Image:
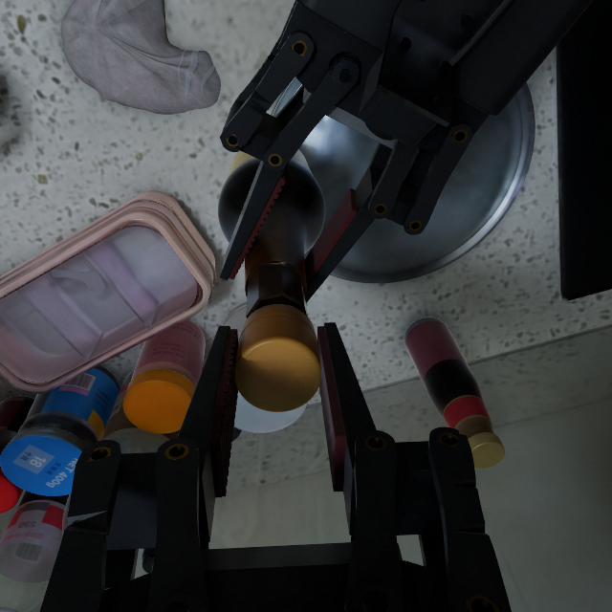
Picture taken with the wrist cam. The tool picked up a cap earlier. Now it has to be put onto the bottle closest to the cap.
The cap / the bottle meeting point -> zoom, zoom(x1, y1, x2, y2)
zoom(200, 260, 370, 430)
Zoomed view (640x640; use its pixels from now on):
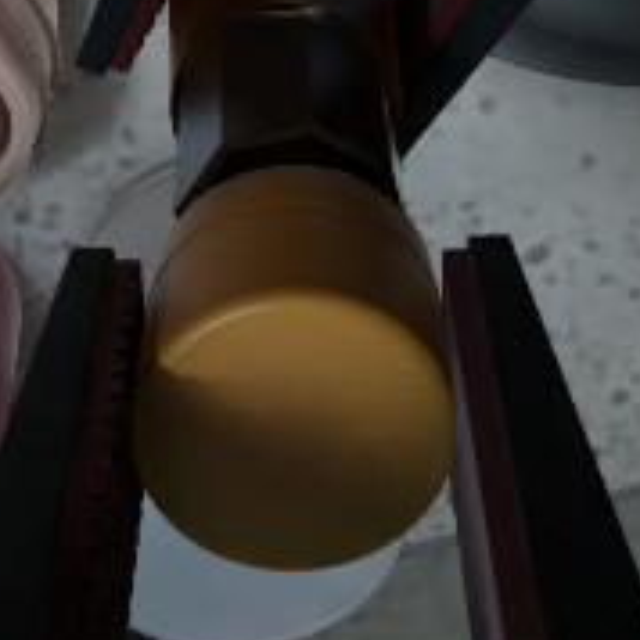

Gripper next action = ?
Swing the cap's tail end 6.5 deg away from the camera, pivoting on its leading end. Shift the cap 4 mm toward the camera. Then push it straight on.
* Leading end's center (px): [294, 292]
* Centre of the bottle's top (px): [293, 228]
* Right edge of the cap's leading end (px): [435, 286]
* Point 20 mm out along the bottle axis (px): [297, 325]
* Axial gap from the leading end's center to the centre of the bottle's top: 7 mm
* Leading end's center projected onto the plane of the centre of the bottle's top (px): [292, 257]
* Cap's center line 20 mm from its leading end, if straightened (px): [299, 396]
